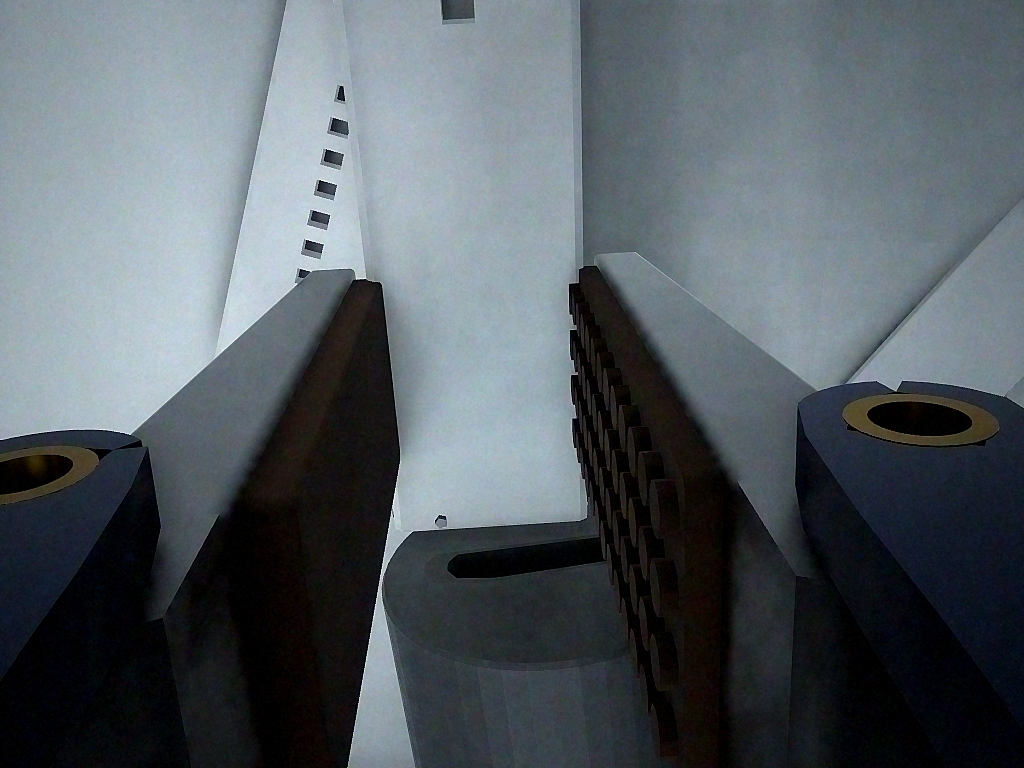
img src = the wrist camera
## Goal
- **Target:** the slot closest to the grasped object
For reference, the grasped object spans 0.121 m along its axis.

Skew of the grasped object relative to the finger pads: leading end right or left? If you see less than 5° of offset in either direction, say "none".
none

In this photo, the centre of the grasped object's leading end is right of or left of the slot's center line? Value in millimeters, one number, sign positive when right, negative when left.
-6

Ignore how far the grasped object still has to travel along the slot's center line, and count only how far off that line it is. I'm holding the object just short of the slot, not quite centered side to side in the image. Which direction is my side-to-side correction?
Rightward.

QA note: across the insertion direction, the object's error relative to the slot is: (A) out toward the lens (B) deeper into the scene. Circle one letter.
B

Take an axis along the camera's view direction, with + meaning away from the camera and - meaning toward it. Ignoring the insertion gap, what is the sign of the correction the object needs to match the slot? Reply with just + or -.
-

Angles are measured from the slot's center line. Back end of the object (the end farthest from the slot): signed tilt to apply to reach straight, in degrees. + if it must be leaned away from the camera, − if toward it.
5.8°

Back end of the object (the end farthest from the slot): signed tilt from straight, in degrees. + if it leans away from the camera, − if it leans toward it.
-5.8°

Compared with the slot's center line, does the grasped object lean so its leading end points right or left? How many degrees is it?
left, 3.9°
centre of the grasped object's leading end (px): (491, 522)
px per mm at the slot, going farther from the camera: 4.8
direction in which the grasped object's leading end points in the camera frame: [0.04, 0.89, 0.45]
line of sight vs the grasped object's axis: 55.2°
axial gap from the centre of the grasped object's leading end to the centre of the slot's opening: 2 mm
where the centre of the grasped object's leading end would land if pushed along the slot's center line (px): (494, 539)
